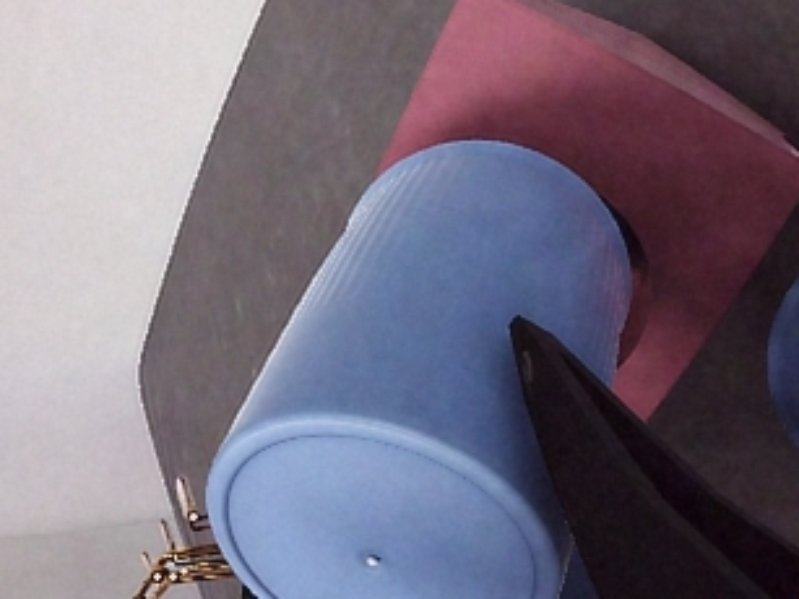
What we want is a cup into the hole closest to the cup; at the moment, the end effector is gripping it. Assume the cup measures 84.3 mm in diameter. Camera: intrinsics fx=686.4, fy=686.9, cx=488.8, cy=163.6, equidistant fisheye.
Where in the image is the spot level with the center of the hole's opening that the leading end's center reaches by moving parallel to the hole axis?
(497, 248)
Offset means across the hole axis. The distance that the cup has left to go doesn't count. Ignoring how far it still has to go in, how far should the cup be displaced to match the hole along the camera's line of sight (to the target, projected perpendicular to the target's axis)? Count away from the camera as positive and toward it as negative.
+13.4 mm
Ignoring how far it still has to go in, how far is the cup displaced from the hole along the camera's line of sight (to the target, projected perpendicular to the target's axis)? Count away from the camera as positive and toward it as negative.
-13.4 mm
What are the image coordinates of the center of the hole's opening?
(520, 294)
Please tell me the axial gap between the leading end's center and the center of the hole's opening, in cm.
2.82 cm
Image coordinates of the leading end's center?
(482, 283)
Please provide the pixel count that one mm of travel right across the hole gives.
3.0
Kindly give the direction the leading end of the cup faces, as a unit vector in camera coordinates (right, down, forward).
[0.15, -0.24, 0.96]
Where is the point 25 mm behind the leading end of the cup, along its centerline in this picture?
(467, 323)
